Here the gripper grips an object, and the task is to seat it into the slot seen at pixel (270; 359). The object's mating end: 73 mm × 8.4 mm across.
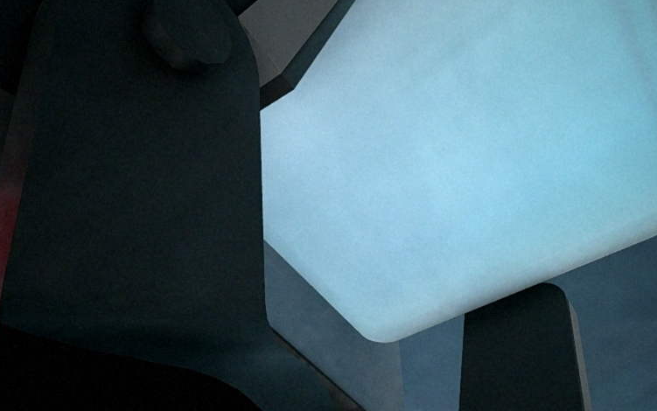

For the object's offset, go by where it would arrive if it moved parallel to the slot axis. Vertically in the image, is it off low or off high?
High

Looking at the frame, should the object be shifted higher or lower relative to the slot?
Lower

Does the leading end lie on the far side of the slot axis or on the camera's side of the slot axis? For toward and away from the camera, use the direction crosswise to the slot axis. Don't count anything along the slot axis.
Camera's side

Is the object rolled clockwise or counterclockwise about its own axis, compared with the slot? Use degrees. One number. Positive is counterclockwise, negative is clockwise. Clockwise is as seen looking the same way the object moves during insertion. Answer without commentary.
+1

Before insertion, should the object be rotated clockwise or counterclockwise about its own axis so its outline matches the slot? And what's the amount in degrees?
Clockwise, 1°
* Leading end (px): (287, 257)
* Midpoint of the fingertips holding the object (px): (434, 171)
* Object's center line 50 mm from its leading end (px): (498, 138)
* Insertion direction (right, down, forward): [-0.80, 0.47, 0.37]
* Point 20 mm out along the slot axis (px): (339, 328)
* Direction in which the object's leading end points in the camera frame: [-0.80, 0.48, 0.37]
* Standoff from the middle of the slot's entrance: 16.9 mm
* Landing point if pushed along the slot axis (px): (233, 288)
